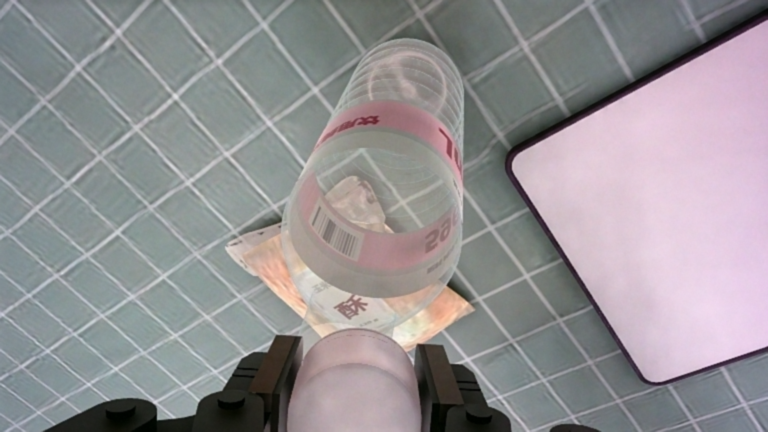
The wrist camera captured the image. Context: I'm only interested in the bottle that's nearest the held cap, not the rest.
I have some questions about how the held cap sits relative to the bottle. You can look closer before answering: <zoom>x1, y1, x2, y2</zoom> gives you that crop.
<zoom>260, 182, 510, 432</zoom>
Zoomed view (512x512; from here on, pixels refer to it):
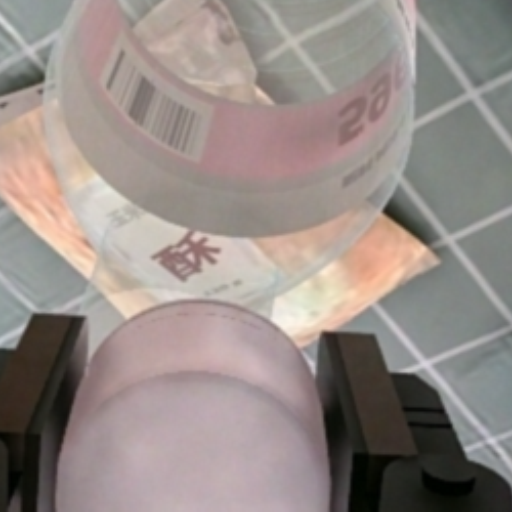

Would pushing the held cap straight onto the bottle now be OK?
Not yet. Swing the held cap's back end 3° left and 22° away from the camera, pivoting on its leading end. Shift the held cap 6 mm left. Then slide it straight on.
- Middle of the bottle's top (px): (164, 363)
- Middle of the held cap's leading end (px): (198, 411)
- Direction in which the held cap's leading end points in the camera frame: [-0.02, -0.18, 0.98]
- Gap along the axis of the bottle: 7 mm
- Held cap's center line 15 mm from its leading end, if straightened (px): (178, 509)
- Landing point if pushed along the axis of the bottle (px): (206, 371)
